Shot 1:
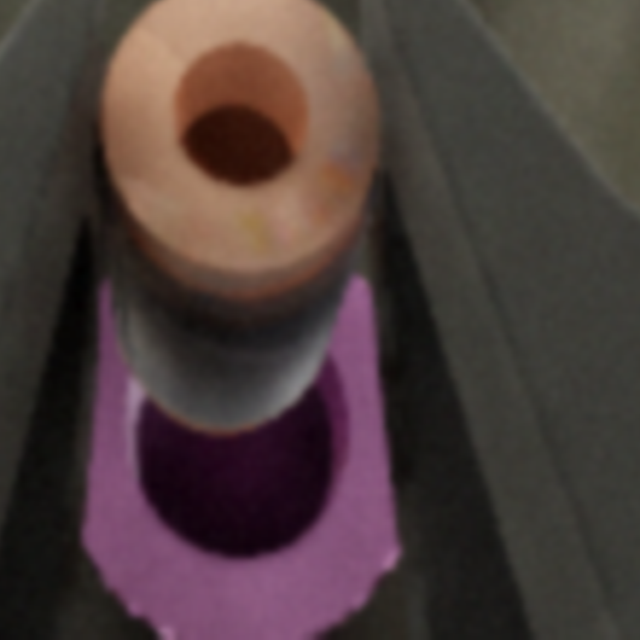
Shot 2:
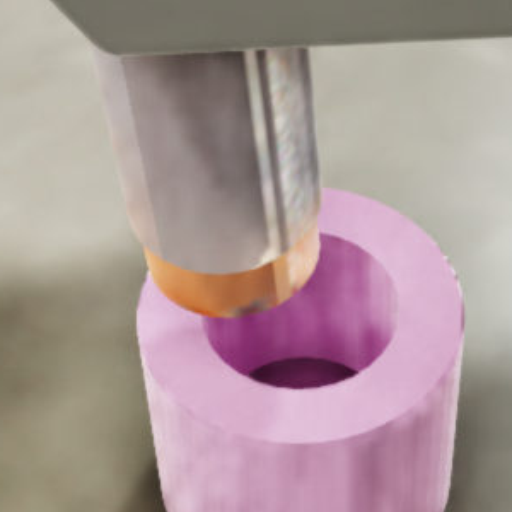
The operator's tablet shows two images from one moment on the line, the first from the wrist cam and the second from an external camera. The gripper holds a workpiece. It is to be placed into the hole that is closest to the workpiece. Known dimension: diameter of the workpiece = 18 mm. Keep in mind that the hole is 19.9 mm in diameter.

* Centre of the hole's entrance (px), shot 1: [236, 420]
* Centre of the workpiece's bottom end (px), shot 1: [219, 321]
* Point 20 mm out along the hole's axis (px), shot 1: [240, 394]
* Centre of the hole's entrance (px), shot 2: [299, 307]
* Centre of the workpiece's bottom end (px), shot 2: [233, 252]
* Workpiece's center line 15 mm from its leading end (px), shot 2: [216, 143]
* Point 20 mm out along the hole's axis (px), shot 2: [295, 174]
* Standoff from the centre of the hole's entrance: 11 mm
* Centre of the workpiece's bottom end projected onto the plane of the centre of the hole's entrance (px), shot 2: [239, 323]
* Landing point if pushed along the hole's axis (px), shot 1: [218, 339]
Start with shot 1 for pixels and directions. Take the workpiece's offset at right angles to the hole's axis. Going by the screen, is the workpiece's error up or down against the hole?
The error is up on the screen.
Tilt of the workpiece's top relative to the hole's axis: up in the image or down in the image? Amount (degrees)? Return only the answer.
3 degrees up
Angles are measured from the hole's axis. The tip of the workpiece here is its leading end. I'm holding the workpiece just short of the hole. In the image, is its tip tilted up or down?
Down
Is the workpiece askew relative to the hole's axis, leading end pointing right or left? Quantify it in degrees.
1 degree left
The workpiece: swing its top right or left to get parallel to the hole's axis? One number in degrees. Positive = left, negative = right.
+1
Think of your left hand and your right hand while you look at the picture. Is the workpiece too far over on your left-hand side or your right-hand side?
It's too far over on the left-hand side.
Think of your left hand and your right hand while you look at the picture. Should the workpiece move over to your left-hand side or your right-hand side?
It should move over to the right-hand side.
